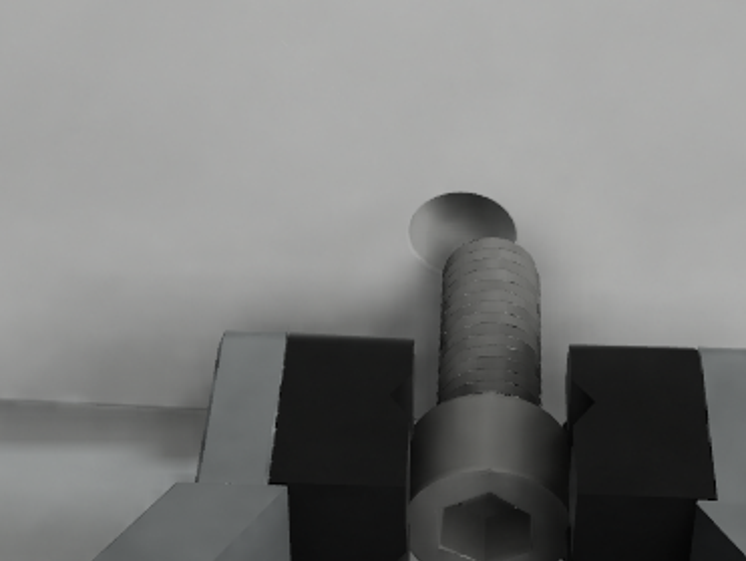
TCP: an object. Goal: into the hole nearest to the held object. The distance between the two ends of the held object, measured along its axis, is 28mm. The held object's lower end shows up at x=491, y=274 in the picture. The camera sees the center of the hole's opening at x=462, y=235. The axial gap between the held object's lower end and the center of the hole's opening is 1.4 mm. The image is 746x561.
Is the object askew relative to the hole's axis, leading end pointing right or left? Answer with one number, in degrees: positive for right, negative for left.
-1.0
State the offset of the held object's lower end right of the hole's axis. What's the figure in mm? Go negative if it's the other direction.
3
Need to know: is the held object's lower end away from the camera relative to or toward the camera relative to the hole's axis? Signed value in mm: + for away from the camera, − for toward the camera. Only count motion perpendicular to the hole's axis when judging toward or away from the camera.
3
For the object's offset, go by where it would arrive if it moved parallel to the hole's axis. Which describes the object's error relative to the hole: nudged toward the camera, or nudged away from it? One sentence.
It's nudged away from the camera.
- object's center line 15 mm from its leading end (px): x=489, y=401
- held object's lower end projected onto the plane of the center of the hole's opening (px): x=491, y=264
